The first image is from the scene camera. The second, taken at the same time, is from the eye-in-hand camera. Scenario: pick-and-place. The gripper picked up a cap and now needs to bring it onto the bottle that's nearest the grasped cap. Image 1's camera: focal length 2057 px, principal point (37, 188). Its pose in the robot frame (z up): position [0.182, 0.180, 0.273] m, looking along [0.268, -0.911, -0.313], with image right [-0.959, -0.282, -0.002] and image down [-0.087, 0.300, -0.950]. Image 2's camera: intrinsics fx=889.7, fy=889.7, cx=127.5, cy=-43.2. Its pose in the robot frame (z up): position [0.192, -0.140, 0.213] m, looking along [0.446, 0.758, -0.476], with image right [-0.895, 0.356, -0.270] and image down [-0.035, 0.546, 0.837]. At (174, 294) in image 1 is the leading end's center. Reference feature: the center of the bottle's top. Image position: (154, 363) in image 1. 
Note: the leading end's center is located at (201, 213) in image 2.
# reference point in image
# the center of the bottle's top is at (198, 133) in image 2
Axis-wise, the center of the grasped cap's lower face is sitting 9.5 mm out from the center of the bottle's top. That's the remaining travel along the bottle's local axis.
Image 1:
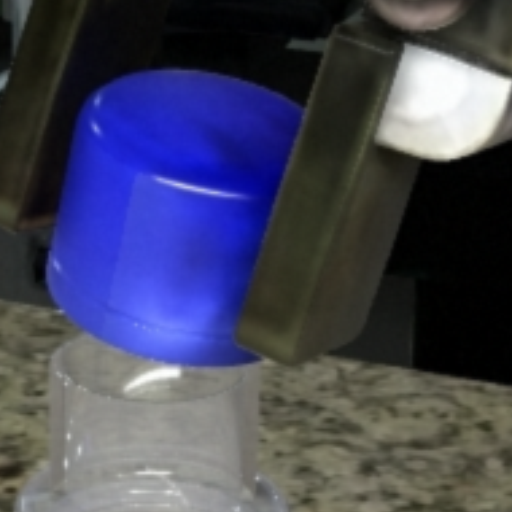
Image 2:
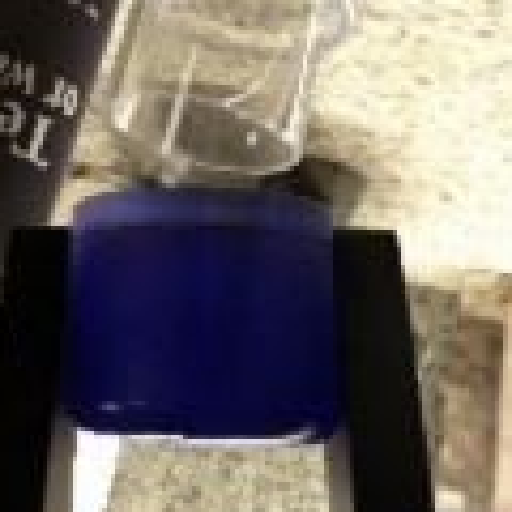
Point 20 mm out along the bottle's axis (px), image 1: (157, 205)
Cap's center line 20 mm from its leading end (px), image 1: (207, 145)
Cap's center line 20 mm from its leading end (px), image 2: (201, 403)
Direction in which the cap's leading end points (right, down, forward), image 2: [0.04, -0.89, 0.45]
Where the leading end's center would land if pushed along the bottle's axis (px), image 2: (219, 138)
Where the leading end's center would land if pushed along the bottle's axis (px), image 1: (173, 368)

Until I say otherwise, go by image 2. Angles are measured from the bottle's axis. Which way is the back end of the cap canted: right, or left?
It's canted right.

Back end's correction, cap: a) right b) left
b

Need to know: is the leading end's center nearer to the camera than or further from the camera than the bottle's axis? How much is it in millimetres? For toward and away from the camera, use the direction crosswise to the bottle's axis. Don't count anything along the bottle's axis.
0.0 mm

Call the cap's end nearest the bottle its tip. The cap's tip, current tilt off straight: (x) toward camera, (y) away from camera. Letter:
x

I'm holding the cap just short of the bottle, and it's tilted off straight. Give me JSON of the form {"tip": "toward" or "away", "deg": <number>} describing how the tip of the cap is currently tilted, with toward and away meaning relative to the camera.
{"tip": "toward", "deg": 3}

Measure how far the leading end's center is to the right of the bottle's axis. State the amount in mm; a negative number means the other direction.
2.6
